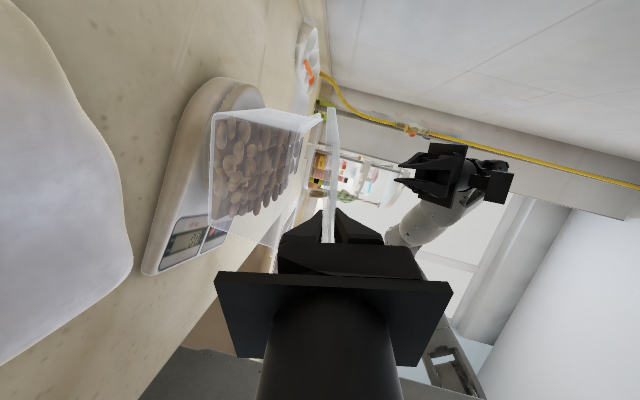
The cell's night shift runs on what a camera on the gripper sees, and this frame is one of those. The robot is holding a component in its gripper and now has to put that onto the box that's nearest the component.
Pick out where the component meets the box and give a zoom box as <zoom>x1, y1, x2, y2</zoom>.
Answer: <zoom>150, 60, 440, 350</zoom>
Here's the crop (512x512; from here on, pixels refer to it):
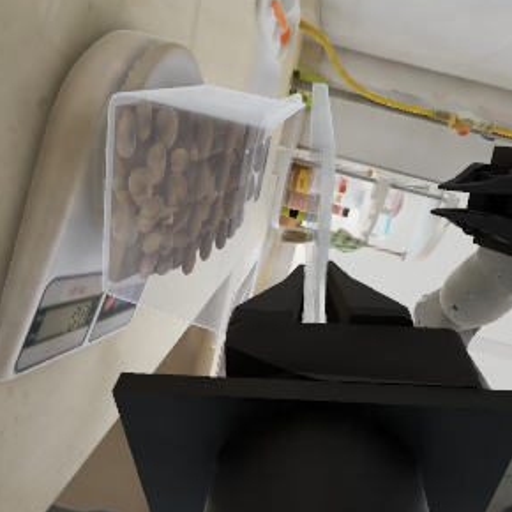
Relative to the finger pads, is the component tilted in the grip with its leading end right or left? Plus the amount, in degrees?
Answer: 90 degrees left
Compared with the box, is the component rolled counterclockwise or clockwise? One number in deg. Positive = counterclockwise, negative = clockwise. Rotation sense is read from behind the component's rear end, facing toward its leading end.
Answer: 7
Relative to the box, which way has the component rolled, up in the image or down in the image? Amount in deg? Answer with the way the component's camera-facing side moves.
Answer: 7 degrees down
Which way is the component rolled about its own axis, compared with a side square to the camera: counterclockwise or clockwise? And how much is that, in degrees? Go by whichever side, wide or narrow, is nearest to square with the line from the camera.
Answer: 26 degrees counterclockwise
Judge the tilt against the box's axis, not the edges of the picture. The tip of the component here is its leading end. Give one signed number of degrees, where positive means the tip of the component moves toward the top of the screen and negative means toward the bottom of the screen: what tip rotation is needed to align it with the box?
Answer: 13
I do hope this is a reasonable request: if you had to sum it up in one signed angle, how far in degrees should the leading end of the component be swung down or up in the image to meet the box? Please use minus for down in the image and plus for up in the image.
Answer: +13°
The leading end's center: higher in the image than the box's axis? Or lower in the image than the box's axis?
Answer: higher
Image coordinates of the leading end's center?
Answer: (307, 207)
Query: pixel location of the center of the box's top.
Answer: (272, 202)
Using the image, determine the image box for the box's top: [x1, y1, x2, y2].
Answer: [224, 102, 305, 347]
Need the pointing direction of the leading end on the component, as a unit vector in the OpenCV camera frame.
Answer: [-1.00, -0.04, 0.02]
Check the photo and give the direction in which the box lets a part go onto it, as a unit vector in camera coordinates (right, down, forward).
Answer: [-0.97, -0.26, 0.01]
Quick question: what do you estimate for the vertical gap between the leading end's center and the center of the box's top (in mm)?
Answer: 24
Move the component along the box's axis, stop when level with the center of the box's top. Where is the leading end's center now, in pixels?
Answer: (271, 197)
